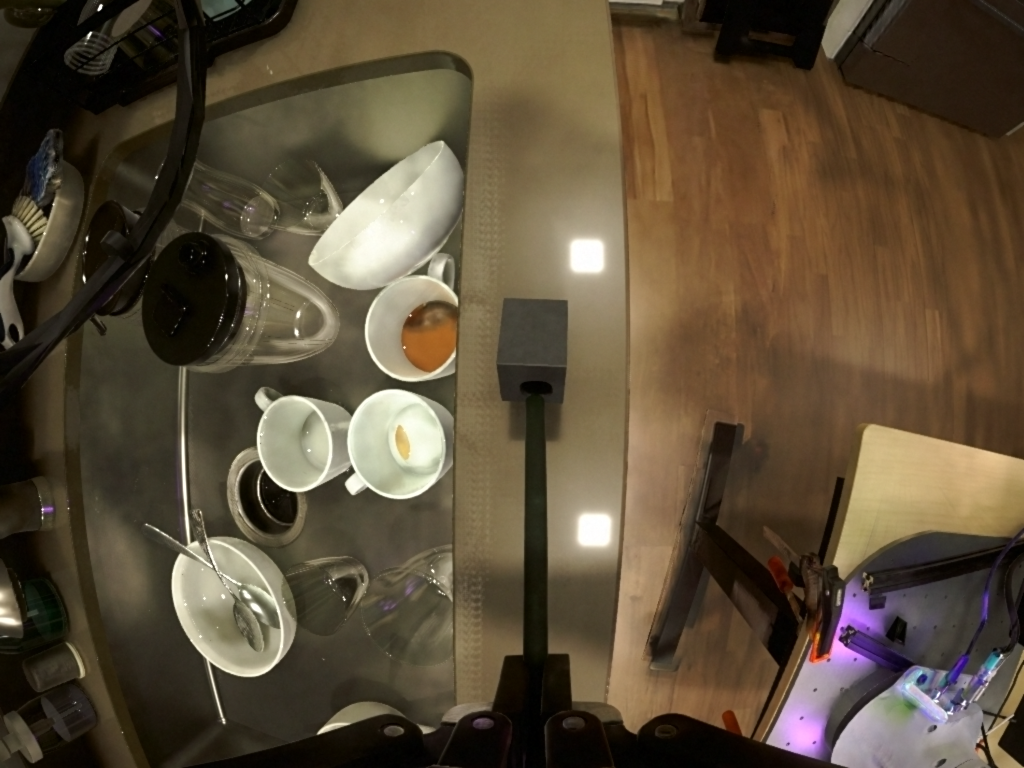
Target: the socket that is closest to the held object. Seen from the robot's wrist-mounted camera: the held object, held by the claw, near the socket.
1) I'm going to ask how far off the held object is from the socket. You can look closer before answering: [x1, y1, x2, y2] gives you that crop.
[470, 360, 590, 480]
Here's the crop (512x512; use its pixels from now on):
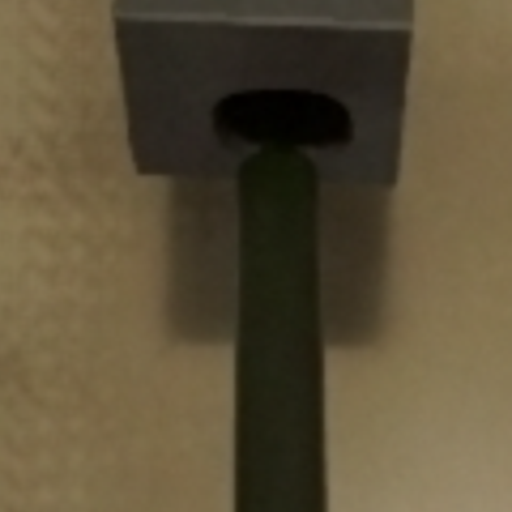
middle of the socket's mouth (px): (282, 126)
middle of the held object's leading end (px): (277, 169)
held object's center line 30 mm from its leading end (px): (280, 440)
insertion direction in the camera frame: [0.08, -0.86, 0.51]
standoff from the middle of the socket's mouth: 3 mm
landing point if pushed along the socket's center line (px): (279, 142)
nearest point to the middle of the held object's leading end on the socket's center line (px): (280, 153)
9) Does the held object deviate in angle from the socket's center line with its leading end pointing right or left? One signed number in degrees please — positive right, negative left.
-3
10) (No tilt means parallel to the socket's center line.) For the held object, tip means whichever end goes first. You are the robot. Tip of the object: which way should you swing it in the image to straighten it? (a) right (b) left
a
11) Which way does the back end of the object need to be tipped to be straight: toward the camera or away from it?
The back end needs to be tipped away from the camera.
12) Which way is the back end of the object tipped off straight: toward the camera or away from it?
The back end is tipped toward the camera.
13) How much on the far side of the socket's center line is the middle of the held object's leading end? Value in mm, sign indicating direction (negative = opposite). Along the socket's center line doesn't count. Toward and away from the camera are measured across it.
3
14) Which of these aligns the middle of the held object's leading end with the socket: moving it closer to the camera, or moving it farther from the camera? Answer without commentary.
closer
